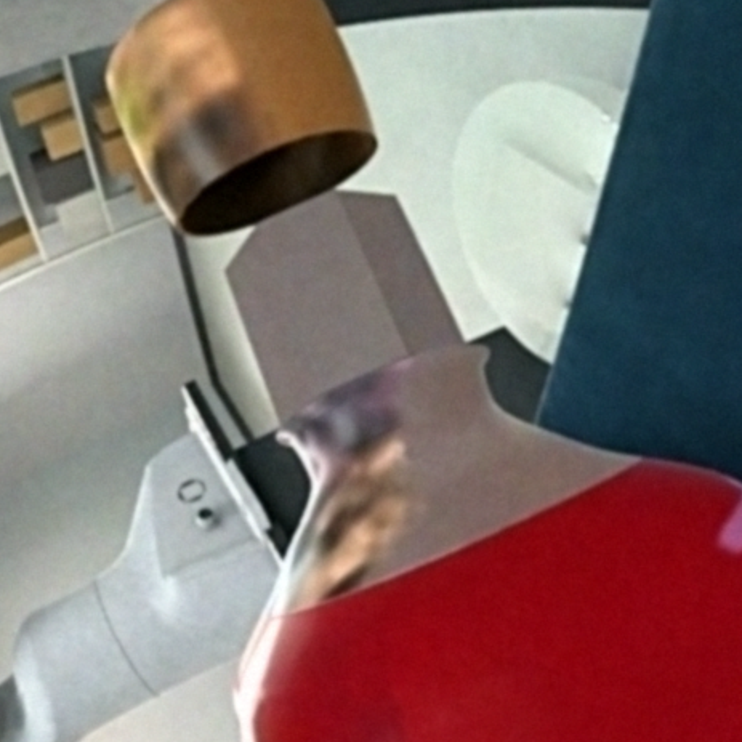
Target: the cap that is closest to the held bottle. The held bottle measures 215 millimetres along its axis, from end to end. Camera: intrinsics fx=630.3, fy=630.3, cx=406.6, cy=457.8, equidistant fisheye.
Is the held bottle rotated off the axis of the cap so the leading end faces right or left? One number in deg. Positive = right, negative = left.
1
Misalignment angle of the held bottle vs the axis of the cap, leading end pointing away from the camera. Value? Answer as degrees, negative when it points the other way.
16
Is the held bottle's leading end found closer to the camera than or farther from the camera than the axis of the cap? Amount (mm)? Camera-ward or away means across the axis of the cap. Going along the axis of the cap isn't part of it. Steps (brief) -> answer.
Leading end at [316, 246], cap at [277, 186]
Gap along the axis ≈ 8.6 mm
Pushed straight in, it lands at [291, 189]
Its miss has a component of 8.0 px farther from the camera
Scale that way ≈ 2.28 px/mm
Offset = 8.0 / 2.28 = 3.5 mm
=> 3.5 mm farther
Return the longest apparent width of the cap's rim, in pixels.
209
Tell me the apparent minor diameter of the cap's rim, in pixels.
63
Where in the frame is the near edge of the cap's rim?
[261, 153]
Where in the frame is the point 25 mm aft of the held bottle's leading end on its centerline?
[390, 420]
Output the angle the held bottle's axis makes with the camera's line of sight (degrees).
63
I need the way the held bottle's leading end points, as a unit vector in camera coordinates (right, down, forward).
[-0.39, -0.92, 0.11]
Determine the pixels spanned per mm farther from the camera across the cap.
2.4
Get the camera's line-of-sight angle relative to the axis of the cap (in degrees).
72
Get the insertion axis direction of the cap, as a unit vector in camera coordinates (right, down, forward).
[-0.40, -0.90, -0.16]
